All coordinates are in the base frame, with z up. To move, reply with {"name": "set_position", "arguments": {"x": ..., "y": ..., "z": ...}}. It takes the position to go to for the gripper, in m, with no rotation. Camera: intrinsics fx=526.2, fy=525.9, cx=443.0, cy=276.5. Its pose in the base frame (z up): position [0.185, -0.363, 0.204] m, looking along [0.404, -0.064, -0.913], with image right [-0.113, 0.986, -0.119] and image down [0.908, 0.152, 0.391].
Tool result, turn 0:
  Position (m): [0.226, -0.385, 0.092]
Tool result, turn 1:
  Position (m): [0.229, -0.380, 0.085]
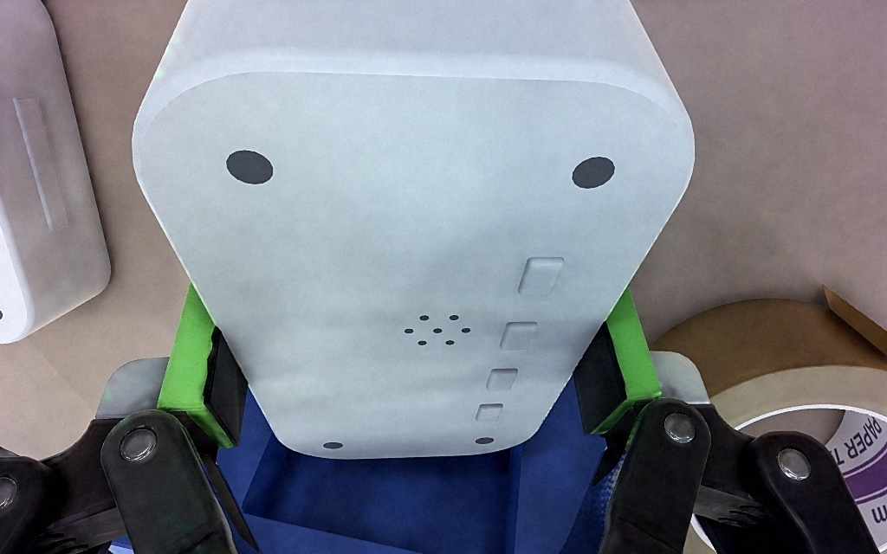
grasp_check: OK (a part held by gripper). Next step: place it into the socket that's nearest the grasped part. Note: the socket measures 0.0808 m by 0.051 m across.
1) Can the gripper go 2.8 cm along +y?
{"name": "set_position", "arguments": {"x": 0.229, "y": -0.352, "z": 0.085}}
